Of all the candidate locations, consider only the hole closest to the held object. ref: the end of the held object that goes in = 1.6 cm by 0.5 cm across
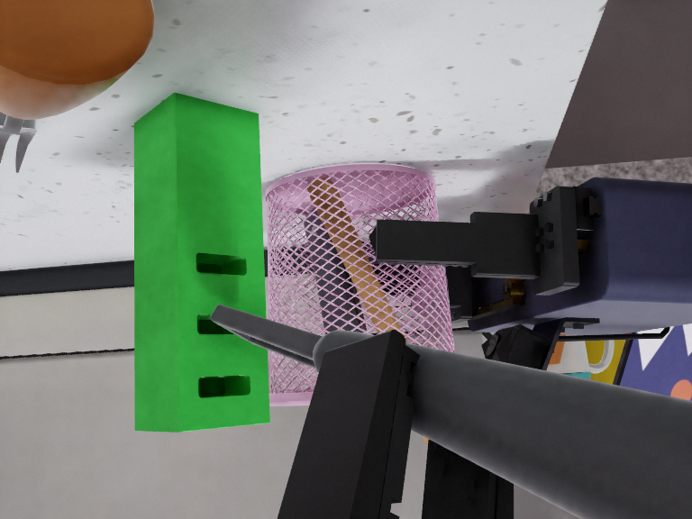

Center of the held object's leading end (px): [232, 322]
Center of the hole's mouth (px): [223, 324]
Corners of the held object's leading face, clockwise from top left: [216, 302], [255, 326], [247, 341], [207, 318]
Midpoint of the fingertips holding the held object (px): [421, 386]
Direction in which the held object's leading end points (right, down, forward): [-0.55, -0.07, 0.83]
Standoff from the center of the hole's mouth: 5 mm
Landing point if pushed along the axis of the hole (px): [223, 324]
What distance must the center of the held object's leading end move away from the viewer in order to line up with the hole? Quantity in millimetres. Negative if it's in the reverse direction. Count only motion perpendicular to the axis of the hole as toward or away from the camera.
0
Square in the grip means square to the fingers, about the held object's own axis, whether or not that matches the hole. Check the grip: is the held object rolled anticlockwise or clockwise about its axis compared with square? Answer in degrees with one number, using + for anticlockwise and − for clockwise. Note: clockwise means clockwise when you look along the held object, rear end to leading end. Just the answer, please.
+1
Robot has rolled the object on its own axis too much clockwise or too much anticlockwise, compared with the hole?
clockwise
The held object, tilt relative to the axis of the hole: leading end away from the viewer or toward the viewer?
Away
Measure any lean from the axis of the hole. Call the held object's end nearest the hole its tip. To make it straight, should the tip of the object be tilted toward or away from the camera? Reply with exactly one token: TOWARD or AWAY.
TOWARD
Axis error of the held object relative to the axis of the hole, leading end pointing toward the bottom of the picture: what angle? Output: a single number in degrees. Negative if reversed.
-13
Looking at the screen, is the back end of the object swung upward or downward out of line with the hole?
downward
